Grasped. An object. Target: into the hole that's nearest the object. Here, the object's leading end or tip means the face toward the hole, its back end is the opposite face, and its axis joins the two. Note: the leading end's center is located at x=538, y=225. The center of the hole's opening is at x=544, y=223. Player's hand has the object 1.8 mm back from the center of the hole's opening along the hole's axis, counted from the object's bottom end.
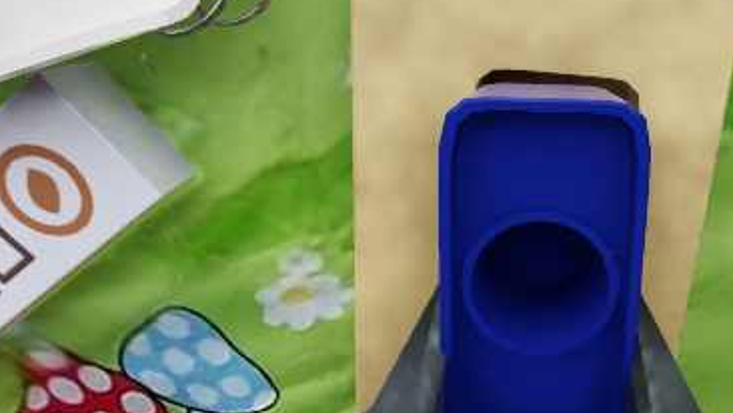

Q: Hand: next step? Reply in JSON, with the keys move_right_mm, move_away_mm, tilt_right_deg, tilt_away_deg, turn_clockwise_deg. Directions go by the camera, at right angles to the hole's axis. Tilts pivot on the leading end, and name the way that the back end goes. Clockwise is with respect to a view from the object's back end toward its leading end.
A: {"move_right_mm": 0.9, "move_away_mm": 0.3, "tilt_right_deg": 0, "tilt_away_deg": 4, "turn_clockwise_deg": 3}
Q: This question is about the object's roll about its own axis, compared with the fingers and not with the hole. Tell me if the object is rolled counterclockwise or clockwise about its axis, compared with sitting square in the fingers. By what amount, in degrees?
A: counterclockwise, 1°
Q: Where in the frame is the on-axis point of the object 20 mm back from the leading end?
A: x=539, y=276
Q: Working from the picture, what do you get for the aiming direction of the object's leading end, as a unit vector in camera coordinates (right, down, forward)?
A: [0.01, -0.28, 0.96]
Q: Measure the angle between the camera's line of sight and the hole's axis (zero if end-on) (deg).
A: 23°
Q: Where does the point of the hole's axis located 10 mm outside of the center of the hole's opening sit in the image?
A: x=545, y=249
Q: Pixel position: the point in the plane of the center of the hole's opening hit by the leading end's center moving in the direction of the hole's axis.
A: x=538, y=221
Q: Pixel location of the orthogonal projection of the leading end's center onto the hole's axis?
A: x=544, y=227
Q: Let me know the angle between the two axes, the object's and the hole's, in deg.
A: 4°
